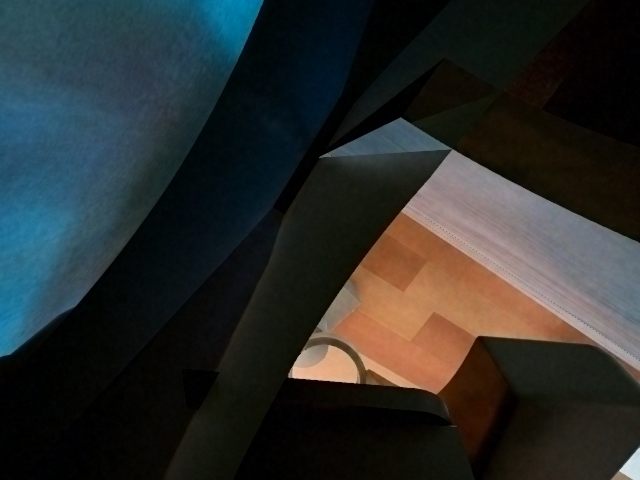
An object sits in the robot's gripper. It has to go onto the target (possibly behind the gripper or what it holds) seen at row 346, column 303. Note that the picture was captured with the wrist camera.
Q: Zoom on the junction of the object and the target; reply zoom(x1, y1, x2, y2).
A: zoom(250, 290, 390, 430)
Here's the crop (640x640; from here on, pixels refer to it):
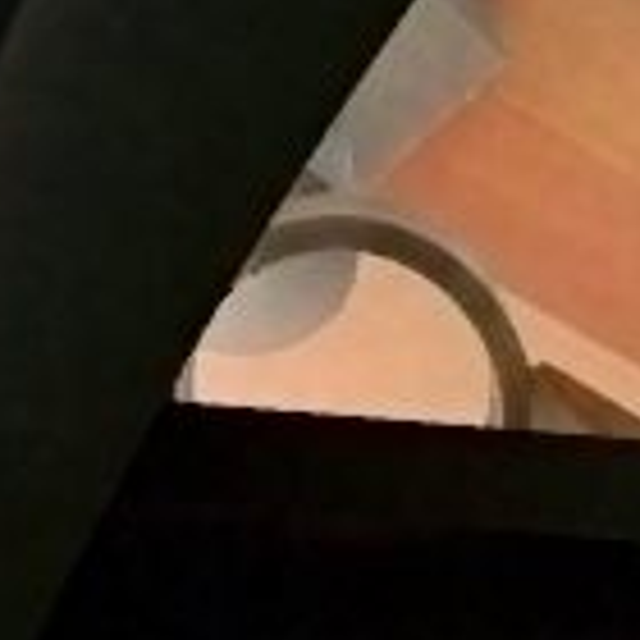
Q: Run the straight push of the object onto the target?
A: No. Tilt the object's back end 3.3 degrees to the right and 22.2 degrees away from the viewer, pivoting on its leading end. Shift the object 11.3 mm to the left and 2.8 mm toward the viewer. Then slide it straight on.
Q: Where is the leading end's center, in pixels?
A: (341, 378)
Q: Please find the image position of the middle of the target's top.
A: (243, 257)
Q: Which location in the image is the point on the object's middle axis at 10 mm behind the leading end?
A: (339, 405)
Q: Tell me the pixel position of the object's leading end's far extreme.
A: (339, 571)
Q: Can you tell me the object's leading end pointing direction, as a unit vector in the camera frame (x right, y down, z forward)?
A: [0.03, 0.14, 0.99]
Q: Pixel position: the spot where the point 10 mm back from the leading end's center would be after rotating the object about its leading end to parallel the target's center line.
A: (345, 441)
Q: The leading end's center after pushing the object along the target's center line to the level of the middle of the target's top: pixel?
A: (335, 275)
